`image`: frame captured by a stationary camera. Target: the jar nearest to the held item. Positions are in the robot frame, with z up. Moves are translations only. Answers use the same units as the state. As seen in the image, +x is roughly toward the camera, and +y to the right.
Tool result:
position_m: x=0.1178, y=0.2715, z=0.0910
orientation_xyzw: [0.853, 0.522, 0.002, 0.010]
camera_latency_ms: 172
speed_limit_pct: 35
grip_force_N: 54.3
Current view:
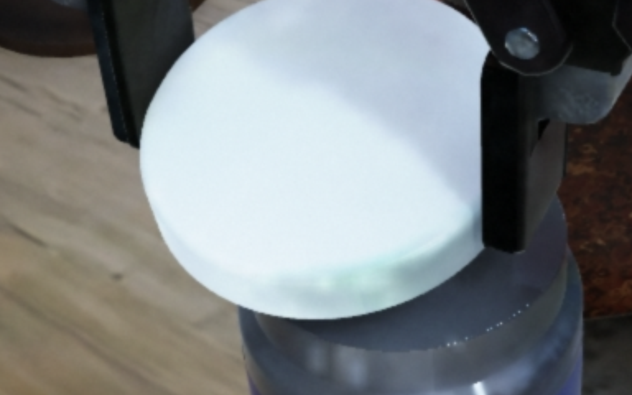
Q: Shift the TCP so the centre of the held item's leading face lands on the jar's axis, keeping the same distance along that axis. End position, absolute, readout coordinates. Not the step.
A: x=0.1211, y=0.2827, z=0.0910
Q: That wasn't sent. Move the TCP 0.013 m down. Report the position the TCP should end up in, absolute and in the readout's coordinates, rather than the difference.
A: x=0.1178, y=0.2715, z=0.0780
